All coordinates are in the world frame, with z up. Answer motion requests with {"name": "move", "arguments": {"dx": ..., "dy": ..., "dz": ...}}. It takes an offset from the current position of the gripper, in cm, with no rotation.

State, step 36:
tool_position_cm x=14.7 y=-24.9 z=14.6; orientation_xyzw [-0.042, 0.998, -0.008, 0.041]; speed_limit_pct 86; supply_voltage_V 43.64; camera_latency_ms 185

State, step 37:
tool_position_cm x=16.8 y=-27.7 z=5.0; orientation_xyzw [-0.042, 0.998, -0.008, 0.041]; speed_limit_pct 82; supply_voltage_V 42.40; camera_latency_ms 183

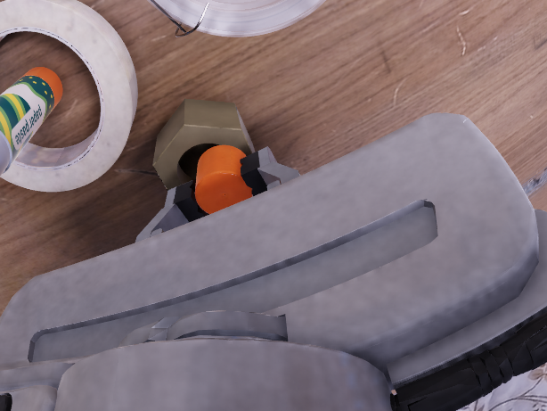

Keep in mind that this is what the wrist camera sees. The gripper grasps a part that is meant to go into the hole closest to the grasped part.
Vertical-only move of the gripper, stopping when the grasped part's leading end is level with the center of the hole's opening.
{"name": "move", "arguments": {"dx": 0.0, "dy": 0.0, "dz": -0.7}}

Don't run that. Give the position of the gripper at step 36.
x=14.7 y=-24.9 z=14.6
